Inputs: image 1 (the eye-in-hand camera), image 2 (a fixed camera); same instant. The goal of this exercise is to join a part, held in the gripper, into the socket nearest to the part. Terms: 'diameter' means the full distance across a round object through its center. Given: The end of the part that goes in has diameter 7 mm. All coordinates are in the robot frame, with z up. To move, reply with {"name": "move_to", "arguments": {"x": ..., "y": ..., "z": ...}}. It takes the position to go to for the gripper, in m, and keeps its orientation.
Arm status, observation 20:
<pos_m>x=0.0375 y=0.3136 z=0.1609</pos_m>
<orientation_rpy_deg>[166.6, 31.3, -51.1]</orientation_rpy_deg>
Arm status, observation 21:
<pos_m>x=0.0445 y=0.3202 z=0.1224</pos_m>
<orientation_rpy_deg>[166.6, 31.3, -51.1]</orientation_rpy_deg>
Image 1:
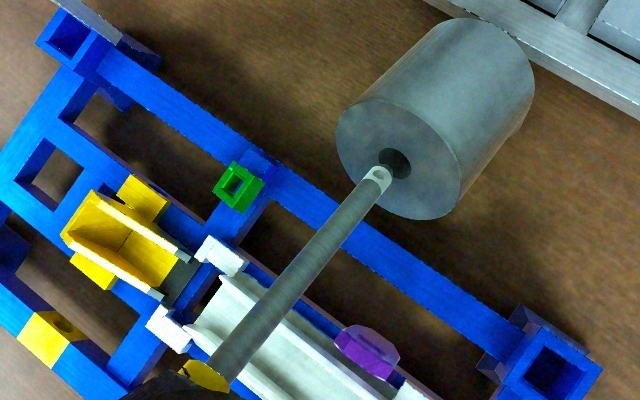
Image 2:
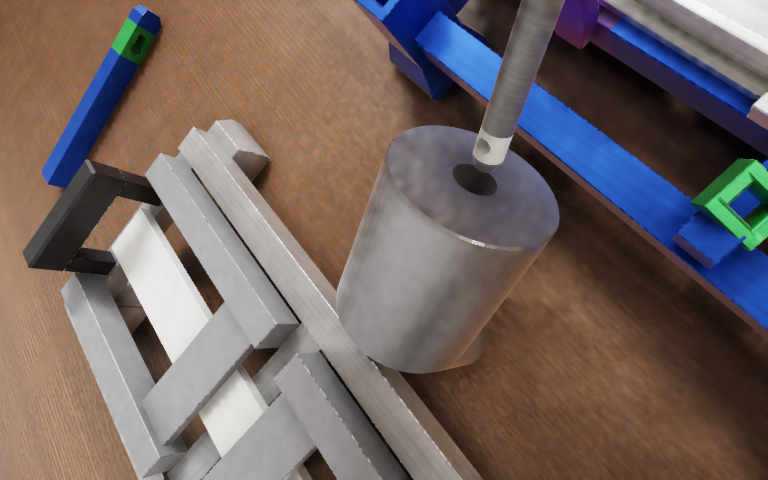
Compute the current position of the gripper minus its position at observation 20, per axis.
x=0.0070 y=0.0066 z=-0.0385
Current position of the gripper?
x=0.0445 y=0.3202 z=0.1224
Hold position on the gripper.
{"name": "move_to", "arguments": {"x": 0.0445, "y": 0.3202, "z": 0.1224}}
